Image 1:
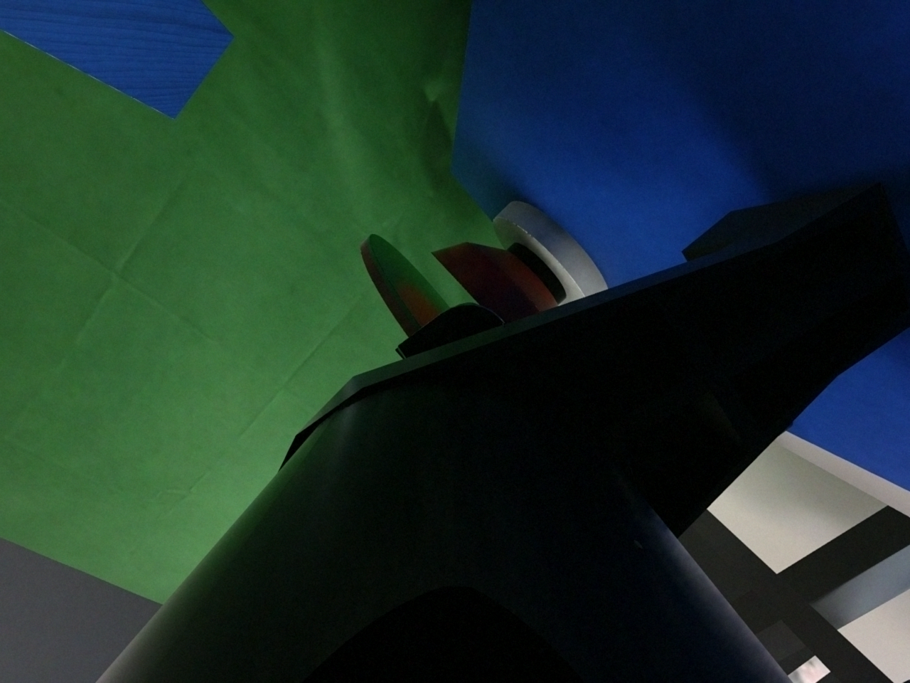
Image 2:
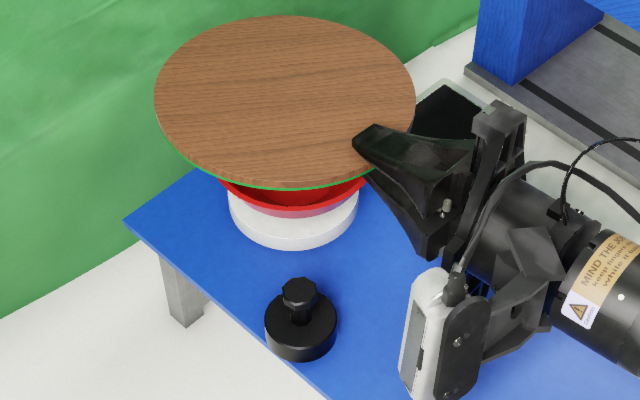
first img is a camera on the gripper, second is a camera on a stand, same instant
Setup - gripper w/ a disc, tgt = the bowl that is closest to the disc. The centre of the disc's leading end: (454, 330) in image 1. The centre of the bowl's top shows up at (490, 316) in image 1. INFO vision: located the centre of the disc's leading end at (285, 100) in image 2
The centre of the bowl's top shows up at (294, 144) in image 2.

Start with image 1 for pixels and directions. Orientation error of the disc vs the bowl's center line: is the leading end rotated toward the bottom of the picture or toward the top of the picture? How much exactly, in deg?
Down, 5°

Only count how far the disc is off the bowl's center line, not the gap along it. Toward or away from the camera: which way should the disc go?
Toward the camera

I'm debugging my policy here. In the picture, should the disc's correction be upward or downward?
Downward
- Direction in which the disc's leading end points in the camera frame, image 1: [0.78, -0.60, -0.15]
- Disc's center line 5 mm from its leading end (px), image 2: (285, 93)
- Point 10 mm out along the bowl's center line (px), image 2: (293, 133)
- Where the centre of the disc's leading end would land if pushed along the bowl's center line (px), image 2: (286, 128)
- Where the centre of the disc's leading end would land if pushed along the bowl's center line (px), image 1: (480, 305)

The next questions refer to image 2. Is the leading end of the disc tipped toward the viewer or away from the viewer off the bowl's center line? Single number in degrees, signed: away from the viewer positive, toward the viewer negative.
-5

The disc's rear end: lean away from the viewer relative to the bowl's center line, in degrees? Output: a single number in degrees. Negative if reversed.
5

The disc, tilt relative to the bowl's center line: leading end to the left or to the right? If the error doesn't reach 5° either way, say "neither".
neither
